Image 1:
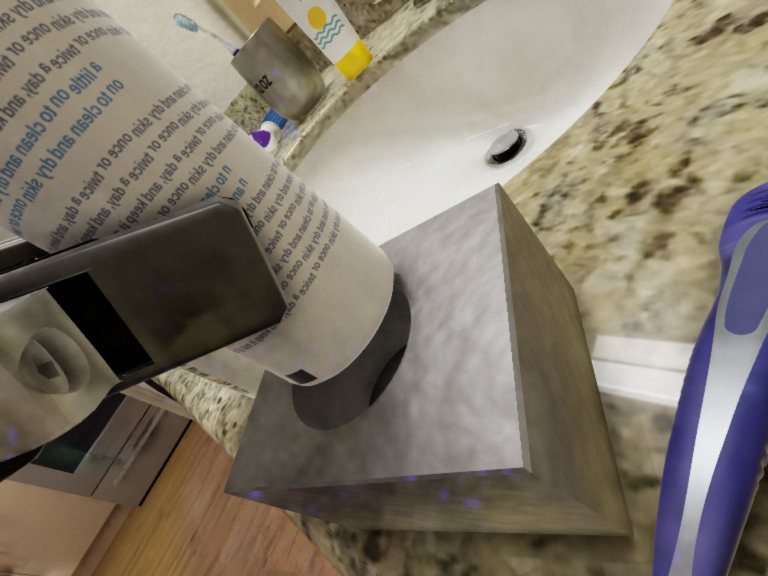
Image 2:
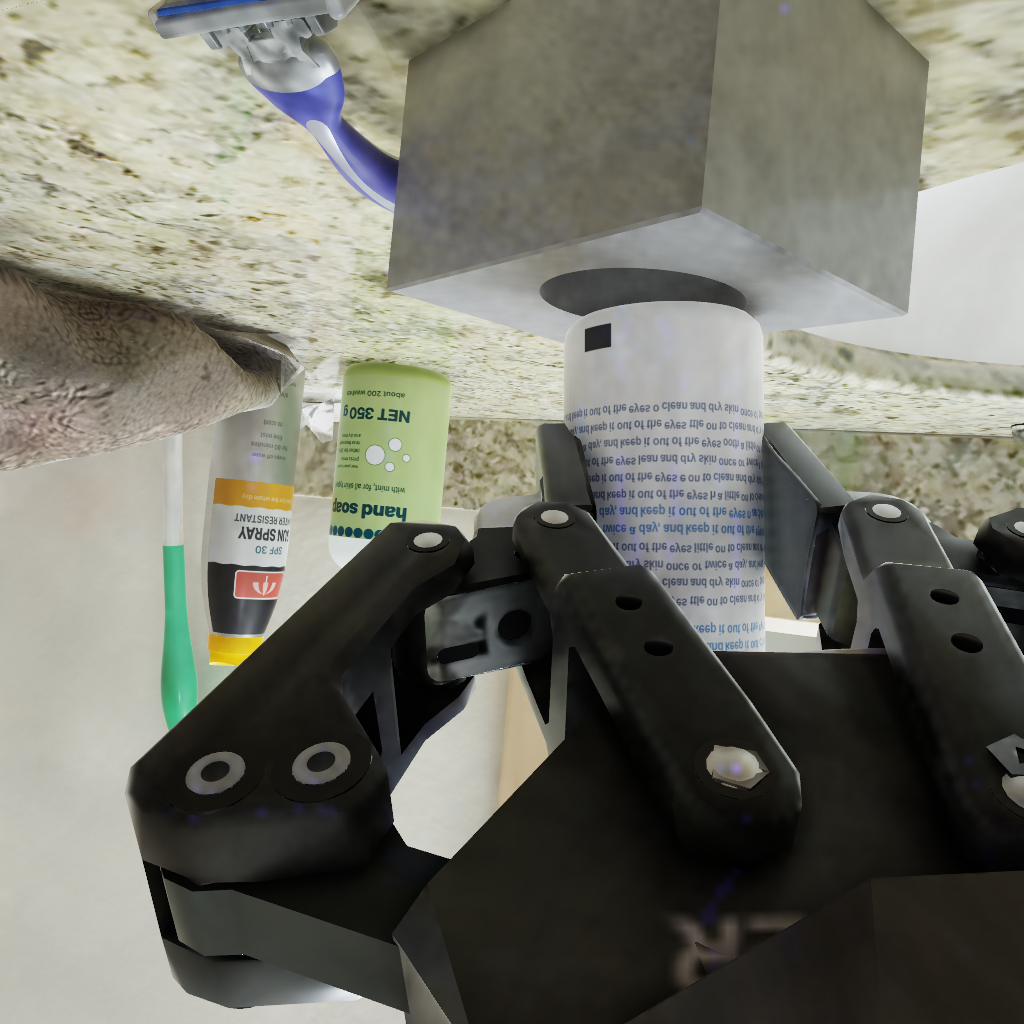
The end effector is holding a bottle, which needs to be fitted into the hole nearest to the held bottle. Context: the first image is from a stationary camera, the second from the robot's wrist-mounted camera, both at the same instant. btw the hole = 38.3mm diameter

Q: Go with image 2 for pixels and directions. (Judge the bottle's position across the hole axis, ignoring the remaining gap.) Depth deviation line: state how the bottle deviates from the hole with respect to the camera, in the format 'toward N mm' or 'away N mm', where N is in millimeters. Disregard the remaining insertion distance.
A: away 5.2 mm
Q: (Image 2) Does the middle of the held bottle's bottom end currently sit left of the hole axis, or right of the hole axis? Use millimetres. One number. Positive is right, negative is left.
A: 4.2
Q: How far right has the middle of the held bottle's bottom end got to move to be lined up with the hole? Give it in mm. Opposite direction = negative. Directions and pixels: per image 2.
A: -4.2
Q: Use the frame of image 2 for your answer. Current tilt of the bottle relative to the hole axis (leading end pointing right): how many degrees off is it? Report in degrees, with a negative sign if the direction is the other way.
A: -5.2
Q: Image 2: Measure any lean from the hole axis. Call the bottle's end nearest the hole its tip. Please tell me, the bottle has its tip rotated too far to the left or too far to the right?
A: Too far to the left.
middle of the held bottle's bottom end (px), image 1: (344, 319)
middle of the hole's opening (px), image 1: (346, 348)
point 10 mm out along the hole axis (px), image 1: (315, 328)
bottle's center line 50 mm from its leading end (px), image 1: (141, 179)
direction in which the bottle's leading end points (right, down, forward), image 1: [0.69, 0.55, 0.47]
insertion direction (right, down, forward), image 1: [0.65, 0.53, 0.55]
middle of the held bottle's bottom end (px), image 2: (661, 322)
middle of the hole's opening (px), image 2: (641, 299)
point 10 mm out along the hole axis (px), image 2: (636, 352)
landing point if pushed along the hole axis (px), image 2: (662, 308)
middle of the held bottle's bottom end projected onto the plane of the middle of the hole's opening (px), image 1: (351, 324)
